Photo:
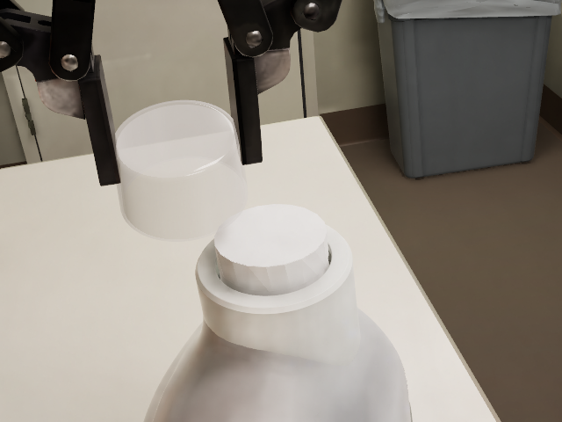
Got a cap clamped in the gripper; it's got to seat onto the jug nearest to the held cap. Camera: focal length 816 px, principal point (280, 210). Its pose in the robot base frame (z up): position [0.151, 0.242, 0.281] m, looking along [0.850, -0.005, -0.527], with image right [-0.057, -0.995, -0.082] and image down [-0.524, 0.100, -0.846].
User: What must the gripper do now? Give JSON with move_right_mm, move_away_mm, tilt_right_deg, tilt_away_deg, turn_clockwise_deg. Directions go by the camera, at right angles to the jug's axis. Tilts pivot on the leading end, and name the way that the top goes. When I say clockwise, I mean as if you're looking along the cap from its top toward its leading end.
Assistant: {"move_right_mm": 28.1, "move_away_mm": -9.7, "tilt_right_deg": -1, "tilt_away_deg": 10, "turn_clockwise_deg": 0}
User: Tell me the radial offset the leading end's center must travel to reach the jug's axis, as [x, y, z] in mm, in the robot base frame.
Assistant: [-7.7, -28.7, 0.0]
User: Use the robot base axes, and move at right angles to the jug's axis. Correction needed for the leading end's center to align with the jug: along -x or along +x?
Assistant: -x
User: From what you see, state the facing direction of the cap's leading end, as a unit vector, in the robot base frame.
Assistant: [0.16, 0.04, -0.99]
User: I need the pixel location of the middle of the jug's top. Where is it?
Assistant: (270, 233)
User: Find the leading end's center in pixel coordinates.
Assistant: (184, 197)
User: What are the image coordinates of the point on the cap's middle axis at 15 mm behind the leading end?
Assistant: (179, 163)
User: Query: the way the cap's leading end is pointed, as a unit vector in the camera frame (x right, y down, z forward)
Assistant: [0.03, 0.75, 0.66]
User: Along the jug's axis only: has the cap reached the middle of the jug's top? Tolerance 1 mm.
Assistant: no
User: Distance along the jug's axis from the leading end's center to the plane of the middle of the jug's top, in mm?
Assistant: 13.6 mm
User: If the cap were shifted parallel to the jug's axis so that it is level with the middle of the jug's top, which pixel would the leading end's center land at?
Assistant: (189, 229)
